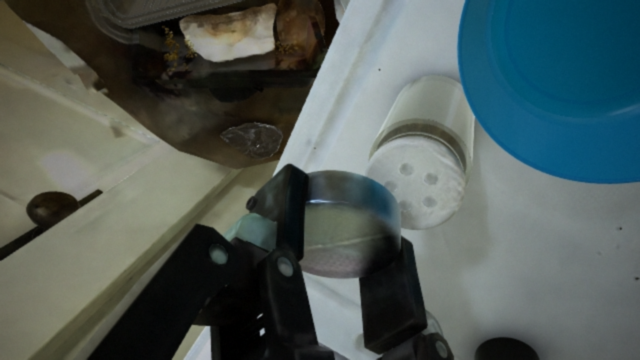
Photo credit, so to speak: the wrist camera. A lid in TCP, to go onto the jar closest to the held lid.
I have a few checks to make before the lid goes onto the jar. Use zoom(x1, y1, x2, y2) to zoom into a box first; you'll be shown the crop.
zoom(210, 30, 540, 360)
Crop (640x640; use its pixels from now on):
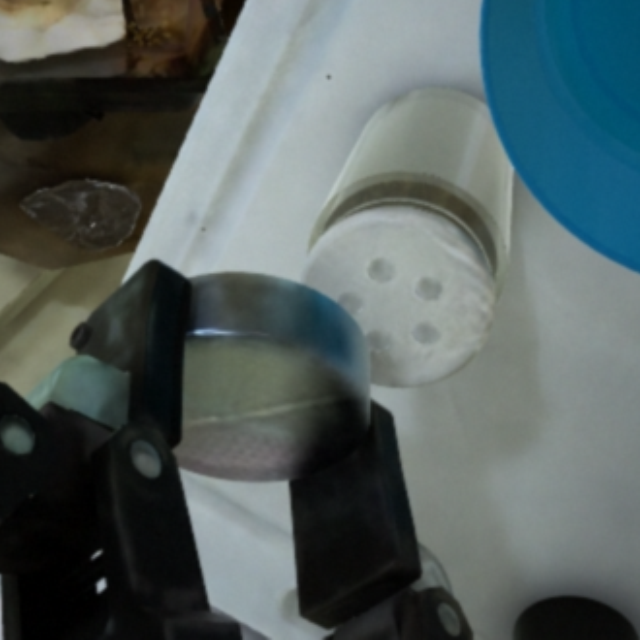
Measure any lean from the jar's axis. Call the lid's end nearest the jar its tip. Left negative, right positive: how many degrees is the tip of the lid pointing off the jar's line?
-15°
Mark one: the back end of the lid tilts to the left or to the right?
right
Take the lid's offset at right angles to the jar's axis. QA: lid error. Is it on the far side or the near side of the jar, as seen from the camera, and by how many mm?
Far side, 7.4 mm
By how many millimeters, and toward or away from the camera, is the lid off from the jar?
7.4 mm away from the camera.
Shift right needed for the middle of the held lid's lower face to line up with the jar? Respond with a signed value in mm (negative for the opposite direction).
+22.2
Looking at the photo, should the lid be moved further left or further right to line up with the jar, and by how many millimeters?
Further right, 22.2 mm
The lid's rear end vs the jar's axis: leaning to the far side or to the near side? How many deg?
far side, 17°
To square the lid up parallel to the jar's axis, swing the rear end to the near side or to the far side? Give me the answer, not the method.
near side
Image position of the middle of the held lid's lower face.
(246, 353)
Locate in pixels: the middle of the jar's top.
(392, 307)
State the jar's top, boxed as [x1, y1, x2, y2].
[297, 216, 493, 390]
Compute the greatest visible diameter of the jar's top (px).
199 px
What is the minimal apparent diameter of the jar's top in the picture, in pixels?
171 px
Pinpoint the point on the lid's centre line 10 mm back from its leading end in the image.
(241, 398)
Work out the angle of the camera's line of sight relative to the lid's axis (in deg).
52°
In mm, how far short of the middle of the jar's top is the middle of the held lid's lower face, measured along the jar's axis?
23.5 mm
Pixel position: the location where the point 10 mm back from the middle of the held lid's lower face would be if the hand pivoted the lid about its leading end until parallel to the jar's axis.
(230, 382)
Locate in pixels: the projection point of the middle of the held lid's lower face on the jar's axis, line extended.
(374, 369)
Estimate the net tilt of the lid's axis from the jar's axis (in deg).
23°
